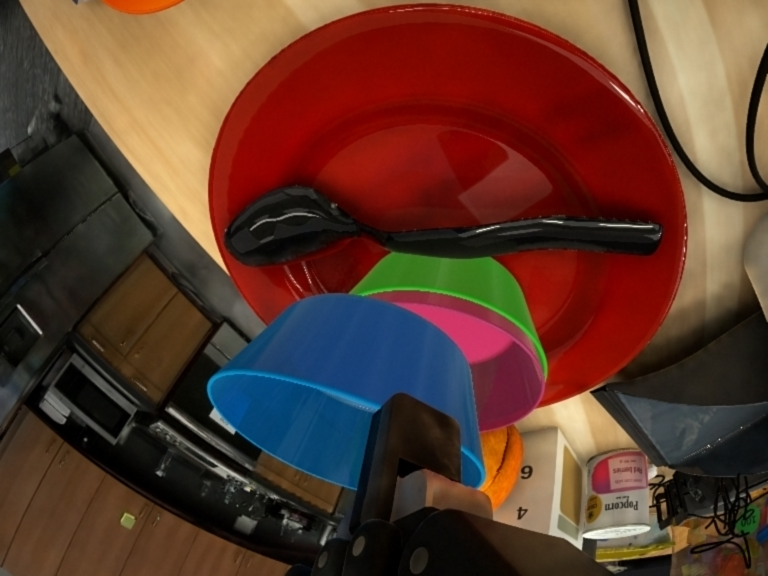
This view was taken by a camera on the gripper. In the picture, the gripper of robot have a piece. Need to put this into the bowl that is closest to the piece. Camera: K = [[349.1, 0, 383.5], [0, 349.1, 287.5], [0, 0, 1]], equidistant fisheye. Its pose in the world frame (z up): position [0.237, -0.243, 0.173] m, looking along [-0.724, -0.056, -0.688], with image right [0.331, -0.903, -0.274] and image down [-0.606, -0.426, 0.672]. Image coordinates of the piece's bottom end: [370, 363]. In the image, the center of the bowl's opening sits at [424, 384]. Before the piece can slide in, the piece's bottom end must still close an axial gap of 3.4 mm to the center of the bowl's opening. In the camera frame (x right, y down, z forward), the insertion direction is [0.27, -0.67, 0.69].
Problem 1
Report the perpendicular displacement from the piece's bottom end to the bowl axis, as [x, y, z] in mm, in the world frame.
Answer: [-3.2, -30.1, 0.0]
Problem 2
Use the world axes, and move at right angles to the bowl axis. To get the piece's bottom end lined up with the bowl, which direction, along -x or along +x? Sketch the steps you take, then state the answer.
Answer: Move right ≈ 28.5 mm, along [0.23, -0.97, 0.00]
Move farther from the camera ≈ 10.0 mm, along [-0.97, -0.23, 0.00]
x: 28.5 × 0.23 + 10.0 × -0.97 = -3.1 mm
Answer: -x
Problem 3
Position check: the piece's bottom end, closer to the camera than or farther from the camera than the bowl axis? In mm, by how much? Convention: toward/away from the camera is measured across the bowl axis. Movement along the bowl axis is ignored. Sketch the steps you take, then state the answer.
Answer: Leading end at [370, 363], bowl at [424, 384]
Gap along the axis ≈ 3.4 mm
Pushed straight in, it lands at [372, 357]
Its miss has a component of 10.5 px closer to the camera
Scale that way ≈ 1.05 px/mm
Offset = 10.5 / 1.05 = 10.0 mm
Answer: 10.0 mm closer
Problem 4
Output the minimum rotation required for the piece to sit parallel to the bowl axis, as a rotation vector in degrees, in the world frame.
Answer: [-1, -1, 0]
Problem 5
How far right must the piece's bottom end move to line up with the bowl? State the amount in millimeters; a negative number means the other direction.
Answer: 28.5
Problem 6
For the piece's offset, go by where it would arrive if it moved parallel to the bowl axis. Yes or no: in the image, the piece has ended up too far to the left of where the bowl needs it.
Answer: Yes
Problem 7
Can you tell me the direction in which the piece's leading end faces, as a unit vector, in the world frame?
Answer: [-0.01, 0.01, -1.00]
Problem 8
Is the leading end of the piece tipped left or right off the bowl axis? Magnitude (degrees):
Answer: 1° left
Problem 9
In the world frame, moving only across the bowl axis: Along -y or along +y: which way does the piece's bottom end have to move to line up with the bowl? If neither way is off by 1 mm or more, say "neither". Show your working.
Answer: Move right ≈ 28.5 mm, along [0.23, -0.97, 0.00]
Move farther from the camera ≈ 10.0 mm, along [-0.97, -0.23, 0.00]
y: 28.5 × -0.97 + 10.0 × -0.23 = -29.9 mm
Answer: -y
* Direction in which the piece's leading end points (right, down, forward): [0.26, -0.67, 0.69]
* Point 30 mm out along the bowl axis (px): [410, 437]
